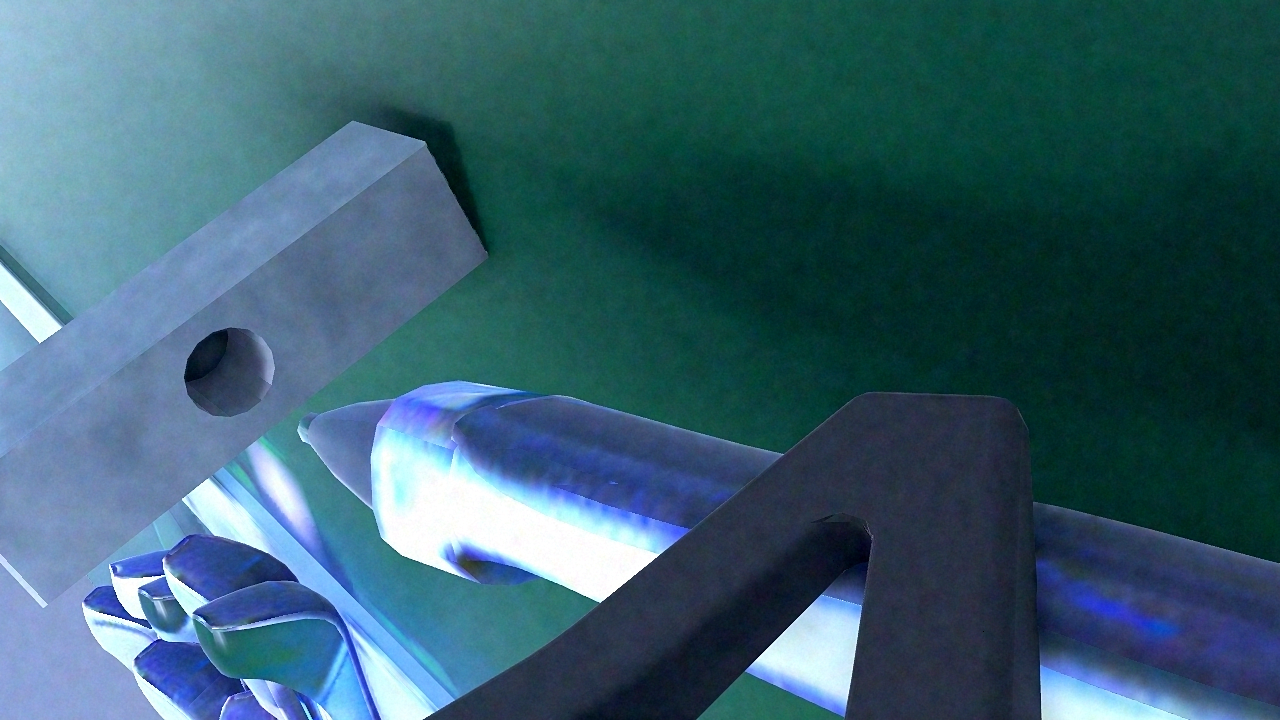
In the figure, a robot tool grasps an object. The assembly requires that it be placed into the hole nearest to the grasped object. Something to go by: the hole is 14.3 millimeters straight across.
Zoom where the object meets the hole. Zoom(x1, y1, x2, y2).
zoom(0, 190, 530, 720)
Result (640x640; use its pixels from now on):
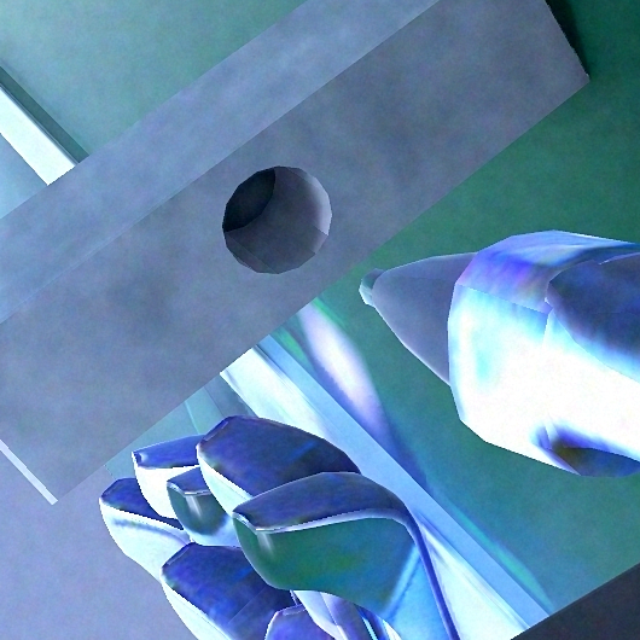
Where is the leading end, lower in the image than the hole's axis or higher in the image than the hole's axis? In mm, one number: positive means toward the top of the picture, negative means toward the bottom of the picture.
1.7
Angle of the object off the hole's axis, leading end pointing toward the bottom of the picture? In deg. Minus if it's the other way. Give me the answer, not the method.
7
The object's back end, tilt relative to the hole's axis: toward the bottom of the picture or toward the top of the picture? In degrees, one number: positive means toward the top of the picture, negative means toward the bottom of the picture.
7
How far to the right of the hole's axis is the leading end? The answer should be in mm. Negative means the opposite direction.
-1.6
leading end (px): (370, 285)
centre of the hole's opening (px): (278, 220)
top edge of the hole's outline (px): (272, 166)
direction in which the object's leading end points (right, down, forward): [-0.66, -0.12, 0.74]
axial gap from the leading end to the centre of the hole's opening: 33.2 mm
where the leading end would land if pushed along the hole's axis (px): (264, 210)
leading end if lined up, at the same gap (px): (384, 296)
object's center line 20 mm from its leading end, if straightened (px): (448, 341)
